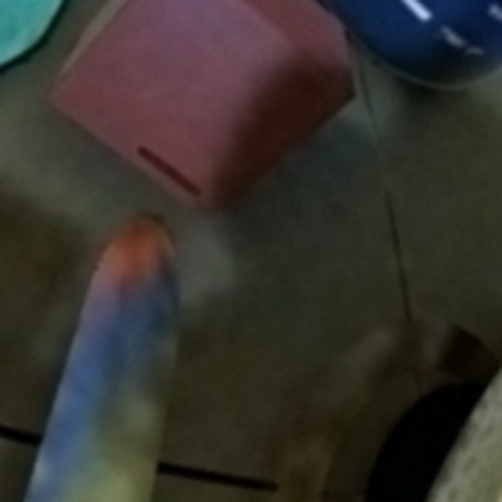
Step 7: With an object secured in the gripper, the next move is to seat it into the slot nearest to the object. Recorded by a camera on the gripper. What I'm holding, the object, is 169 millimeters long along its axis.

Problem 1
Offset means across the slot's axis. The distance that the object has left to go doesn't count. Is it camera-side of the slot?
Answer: No.

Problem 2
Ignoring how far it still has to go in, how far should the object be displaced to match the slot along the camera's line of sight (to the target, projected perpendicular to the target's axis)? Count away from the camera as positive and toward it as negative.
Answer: -2.8 mm

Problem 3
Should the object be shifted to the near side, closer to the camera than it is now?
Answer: Yes
